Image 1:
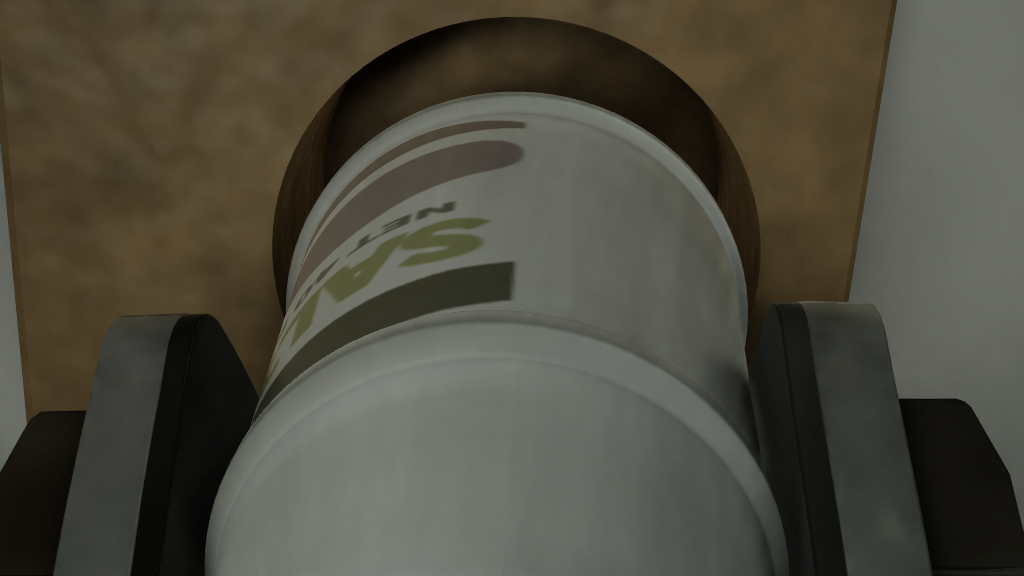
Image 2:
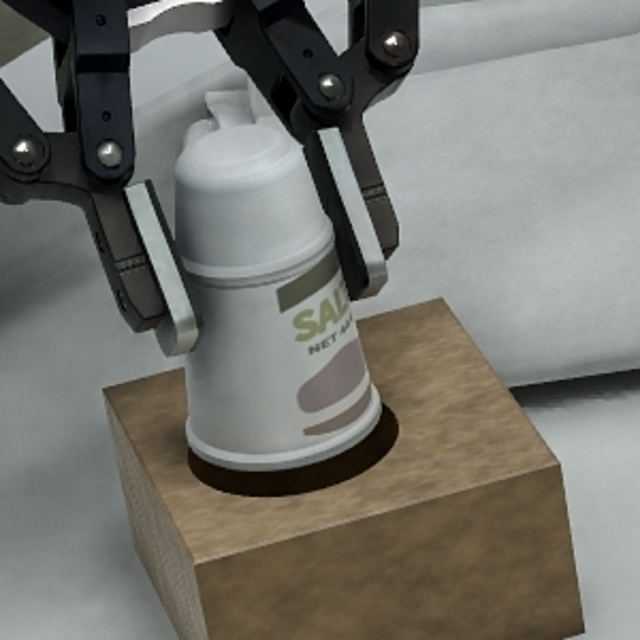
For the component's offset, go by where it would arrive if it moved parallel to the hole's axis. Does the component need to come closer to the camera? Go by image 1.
Yes.
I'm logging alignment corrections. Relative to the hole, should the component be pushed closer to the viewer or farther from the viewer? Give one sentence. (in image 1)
It should be pushed closer to the viewer.
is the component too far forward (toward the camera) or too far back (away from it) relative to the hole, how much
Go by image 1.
too far back, 4.4 mm
